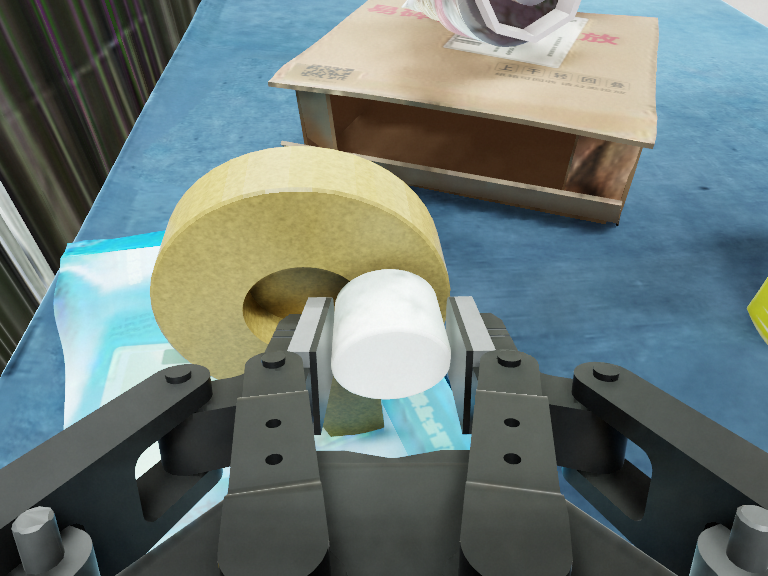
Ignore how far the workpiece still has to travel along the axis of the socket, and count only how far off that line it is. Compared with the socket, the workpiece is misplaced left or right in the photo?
Right
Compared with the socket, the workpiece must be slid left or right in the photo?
Left
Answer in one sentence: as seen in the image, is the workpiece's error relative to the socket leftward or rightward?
Its error is rightward.
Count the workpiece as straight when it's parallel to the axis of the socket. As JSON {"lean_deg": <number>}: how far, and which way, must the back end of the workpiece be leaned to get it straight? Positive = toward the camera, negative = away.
{"lean_deg": 2}
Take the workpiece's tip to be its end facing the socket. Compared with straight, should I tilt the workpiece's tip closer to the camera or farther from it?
Farther from the camera.
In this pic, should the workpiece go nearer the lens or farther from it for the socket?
Farther
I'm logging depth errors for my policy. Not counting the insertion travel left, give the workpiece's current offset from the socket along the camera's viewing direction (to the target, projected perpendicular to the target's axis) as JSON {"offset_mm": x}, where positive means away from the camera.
{"offset_mm": -5.2}
